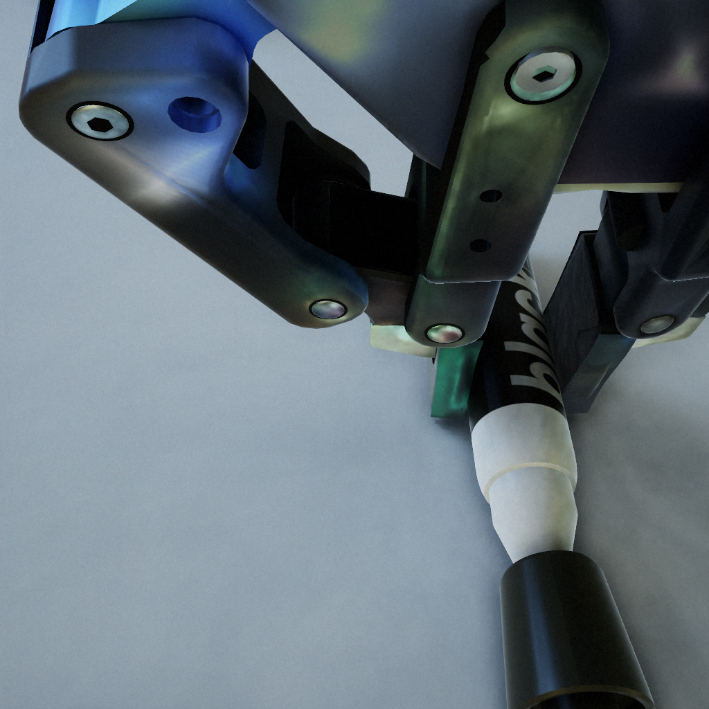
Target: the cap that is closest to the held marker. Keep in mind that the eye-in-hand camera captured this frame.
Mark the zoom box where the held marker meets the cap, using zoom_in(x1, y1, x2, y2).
zoom_in(379, 340, 709, 670)
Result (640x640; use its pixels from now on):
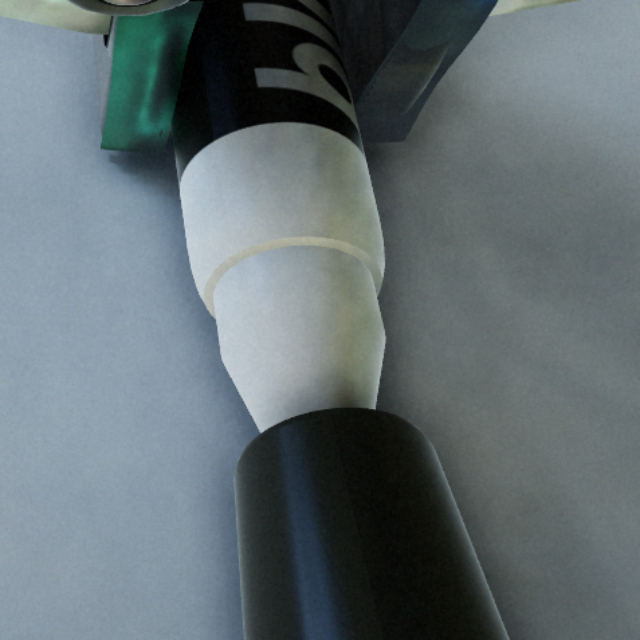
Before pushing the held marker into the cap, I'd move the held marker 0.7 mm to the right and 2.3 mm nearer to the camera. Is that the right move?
No. Swing the held marker's rear end 4° further from the camera, pivoting on its leading end. Then make that move, and push it straight in.
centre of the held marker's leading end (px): (321, 449)
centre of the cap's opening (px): (332, 464)
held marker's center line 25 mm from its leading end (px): (278, 212)
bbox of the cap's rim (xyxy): [242, 411, 423, 514]
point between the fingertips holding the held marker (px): (238, 59)
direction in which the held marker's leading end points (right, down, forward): [0.00, 0.71, -0.70]
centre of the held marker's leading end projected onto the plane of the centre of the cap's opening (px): (328, 481)
